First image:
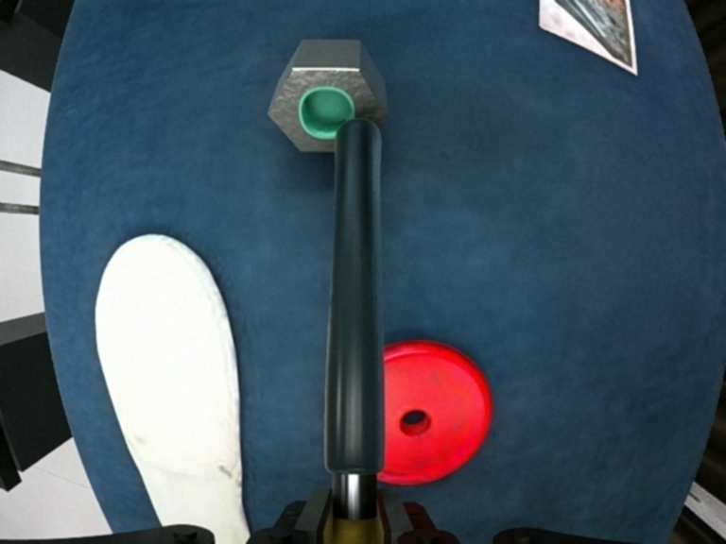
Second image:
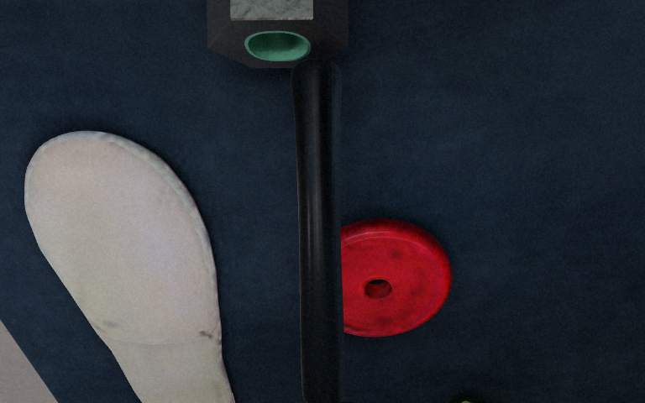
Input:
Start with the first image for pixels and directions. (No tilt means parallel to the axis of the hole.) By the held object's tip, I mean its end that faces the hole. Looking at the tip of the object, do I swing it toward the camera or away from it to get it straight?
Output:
Away
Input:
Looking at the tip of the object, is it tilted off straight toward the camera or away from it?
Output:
Toward
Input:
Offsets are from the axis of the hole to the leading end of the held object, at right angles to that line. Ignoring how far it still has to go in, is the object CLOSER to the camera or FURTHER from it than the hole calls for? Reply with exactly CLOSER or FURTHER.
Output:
FURTHER
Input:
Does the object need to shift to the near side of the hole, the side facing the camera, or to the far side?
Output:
near
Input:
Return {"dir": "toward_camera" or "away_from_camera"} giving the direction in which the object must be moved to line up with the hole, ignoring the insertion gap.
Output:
{"dir": "toward_camera"}
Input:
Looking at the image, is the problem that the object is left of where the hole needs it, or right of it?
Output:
It's right of it.
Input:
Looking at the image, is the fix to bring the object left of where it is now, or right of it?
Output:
The fix is to bring it left.
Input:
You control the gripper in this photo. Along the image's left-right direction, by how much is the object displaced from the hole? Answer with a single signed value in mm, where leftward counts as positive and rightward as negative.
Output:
-14.5 mm
